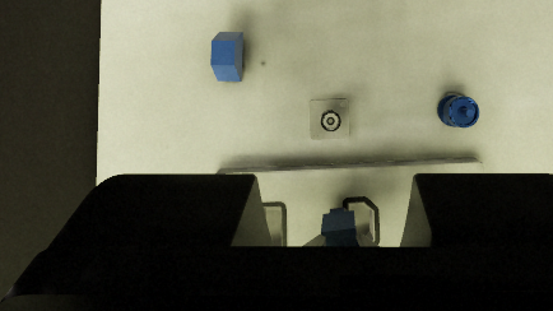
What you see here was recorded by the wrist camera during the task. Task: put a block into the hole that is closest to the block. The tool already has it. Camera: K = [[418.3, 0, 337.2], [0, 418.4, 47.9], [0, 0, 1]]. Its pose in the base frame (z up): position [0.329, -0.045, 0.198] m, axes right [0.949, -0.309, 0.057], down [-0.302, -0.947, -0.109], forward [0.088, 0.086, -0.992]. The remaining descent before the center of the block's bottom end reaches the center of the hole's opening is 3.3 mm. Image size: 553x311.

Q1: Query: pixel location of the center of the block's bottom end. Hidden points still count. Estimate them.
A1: (341, 227)
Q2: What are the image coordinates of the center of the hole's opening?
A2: (361, 226)
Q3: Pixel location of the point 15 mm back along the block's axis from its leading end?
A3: (341, 244)
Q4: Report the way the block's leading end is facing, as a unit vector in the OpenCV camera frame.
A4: [0.01, 0.01, 1.00]
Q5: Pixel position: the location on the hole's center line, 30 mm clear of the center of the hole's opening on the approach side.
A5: (371, 253)
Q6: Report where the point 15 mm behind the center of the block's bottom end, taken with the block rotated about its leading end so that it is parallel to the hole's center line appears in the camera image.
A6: (344, 240)
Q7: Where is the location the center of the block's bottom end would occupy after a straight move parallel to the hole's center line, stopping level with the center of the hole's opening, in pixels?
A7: (341, 225)
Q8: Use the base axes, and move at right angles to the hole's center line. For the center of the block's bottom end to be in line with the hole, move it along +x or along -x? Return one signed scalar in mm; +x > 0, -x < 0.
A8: 8
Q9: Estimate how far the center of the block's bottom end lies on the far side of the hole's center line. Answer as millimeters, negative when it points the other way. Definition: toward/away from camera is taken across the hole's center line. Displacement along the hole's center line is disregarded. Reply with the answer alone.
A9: -3
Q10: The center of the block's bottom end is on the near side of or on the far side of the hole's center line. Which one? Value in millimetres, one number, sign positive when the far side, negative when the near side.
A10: -3
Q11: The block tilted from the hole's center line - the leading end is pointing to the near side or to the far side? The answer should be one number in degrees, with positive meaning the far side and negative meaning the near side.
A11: -4
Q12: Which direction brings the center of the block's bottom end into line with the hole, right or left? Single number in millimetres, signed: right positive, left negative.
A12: 8
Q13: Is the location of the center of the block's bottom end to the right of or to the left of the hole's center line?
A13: Left
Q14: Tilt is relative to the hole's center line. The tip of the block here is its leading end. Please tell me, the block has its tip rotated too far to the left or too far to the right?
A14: Too far to the right.
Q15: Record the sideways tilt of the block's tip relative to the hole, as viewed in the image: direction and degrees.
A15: Right, 5°
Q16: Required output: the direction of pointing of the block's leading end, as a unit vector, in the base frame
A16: [0.10, 0.07, -0.99]
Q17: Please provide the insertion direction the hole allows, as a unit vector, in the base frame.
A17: [0.00, 0.00, -1.00]
